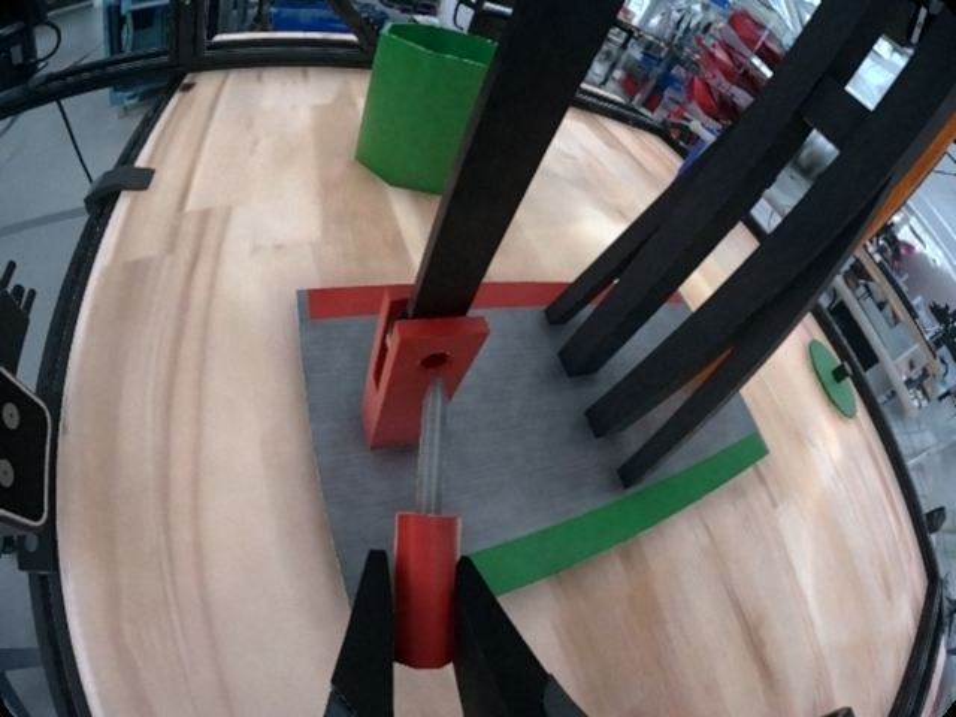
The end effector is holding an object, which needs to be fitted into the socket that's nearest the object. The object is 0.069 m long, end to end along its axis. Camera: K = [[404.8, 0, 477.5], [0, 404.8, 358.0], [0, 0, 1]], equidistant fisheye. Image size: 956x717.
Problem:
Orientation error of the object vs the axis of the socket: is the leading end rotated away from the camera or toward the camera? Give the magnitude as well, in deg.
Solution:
Toward, 8 degrees
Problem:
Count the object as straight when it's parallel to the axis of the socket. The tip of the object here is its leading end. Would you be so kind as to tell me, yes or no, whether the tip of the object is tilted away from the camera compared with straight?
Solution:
No
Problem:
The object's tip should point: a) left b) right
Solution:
a
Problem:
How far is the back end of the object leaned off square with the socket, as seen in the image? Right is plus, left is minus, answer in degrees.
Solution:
-21°
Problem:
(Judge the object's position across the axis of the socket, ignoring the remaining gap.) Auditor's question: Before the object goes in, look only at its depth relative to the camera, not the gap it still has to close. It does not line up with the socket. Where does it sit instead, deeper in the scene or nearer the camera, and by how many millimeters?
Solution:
Deeper in the scene, 2.1 mm
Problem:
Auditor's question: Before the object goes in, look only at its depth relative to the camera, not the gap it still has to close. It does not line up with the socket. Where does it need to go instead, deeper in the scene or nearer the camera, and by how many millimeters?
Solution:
Nearer the camera, 2.1 mm
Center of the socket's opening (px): x=435, y=363
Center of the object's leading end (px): x=437, y=378
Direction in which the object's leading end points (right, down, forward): [0.04, -0.94, 0.35]
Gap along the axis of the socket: 2.9 mm
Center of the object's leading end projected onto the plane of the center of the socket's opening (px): x=434, y=367
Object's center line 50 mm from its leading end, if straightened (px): x=504, y=579
